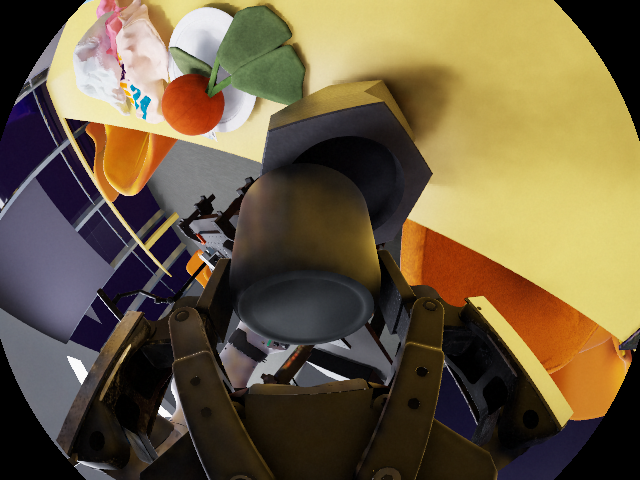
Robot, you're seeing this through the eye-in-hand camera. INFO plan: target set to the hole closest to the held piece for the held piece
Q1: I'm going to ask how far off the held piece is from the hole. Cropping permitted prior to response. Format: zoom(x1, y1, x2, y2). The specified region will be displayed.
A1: zoom(110, 80, 460, 430)
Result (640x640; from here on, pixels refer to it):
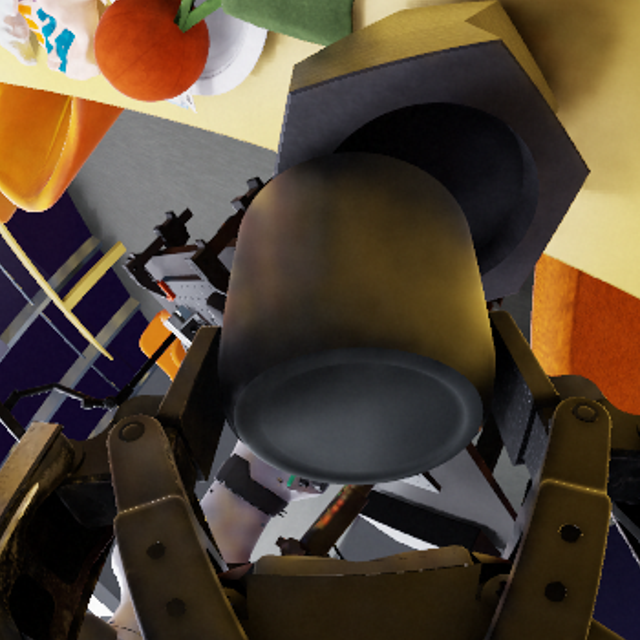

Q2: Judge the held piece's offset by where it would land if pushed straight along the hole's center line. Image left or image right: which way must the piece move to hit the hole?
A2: Image right

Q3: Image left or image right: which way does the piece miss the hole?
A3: Image left

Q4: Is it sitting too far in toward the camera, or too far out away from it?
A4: Too far out away from it

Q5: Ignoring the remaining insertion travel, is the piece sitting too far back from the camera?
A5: Yes.

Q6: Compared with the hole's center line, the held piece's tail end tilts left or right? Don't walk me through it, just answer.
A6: left

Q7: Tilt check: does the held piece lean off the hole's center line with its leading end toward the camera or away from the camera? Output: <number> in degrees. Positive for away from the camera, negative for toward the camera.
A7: 7

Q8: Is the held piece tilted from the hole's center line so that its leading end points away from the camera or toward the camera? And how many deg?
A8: away, 7°
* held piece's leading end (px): [355, 261]
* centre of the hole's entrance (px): [431, 212]
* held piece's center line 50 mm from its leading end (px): [360, 372]
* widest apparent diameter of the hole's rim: 231 px
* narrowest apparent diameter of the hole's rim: 187 px
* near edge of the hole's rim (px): [408, 102]
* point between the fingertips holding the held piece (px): [357, 335]
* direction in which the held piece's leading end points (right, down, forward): [-0.08, -0.62, 0.78]
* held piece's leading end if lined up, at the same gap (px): [436, 225]
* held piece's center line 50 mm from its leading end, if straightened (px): [373, 384]
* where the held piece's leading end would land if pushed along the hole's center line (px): [352, 246]
